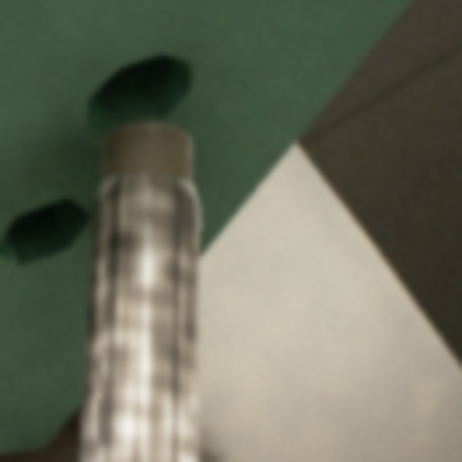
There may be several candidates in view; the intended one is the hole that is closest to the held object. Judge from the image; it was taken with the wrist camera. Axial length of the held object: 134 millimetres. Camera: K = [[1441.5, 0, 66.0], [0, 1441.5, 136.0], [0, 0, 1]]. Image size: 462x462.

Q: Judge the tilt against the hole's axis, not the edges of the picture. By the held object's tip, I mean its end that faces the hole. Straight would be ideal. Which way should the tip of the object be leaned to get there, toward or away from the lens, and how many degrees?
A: Away from the lens, 6.9°
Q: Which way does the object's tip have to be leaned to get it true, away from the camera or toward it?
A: Away
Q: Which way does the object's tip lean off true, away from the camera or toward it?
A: Toward
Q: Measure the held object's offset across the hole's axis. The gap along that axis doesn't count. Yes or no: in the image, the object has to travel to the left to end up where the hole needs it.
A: No
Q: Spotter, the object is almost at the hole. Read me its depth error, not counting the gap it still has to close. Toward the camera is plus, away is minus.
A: -2 mm
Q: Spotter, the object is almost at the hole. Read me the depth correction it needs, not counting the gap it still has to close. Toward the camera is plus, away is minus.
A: +2 mm
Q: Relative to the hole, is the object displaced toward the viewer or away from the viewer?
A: Away from the viewer
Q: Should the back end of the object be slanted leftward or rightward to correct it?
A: It should be slanted rightward.
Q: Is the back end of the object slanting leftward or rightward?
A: It slants leftward.
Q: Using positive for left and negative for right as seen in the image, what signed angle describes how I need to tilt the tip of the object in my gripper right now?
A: 28.4°
